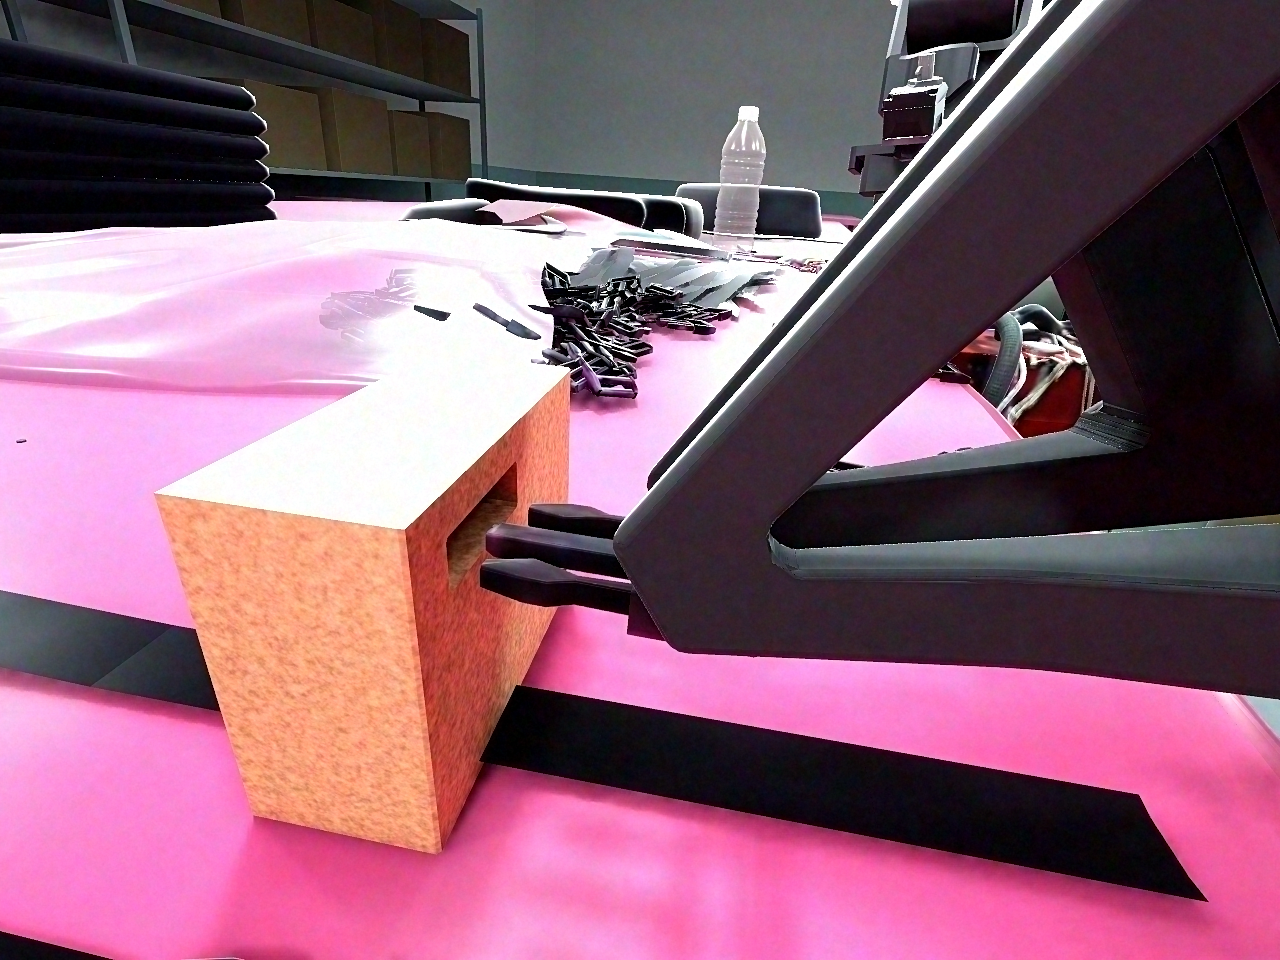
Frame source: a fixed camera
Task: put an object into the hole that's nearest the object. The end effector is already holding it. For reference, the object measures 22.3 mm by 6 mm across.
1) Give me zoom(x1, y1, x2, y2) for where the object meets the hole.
zoom(290, 380, 690, 780)
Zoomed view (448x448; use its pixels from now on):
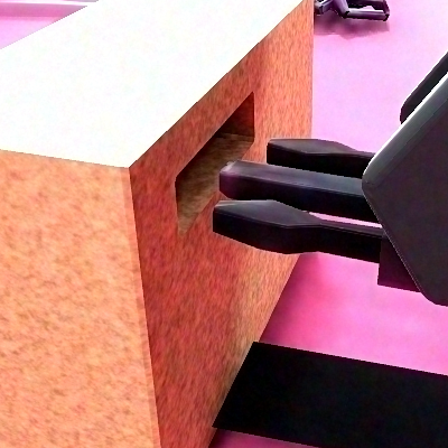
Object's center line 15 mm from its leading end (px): [351, 198]
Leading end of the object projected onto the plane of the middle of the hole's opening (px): [199, 173]
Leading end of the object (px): [224, 177]
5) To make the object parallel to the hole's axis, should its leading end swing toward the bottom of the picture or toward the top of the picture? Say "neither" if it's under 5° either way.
neither
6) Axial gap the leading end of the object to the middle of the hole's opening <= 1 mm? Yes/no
No
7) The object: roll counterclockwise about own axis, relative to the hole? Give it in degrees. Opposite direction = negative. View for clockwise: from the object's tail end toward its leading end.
-3
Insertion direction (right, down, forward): [-0.98, -0.13, 0.12]
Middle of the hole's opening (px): [220, 157]
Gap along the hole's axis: 3 mm
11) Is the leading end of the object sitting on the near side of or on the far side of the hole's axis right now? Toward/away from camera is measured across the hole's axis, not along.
Near side
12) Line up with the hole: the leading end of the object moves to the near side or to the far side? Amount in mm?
Far side, 6 mm
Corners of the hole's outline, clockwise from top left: [253, 89], [255, 141], [179, 240], [174, 178]
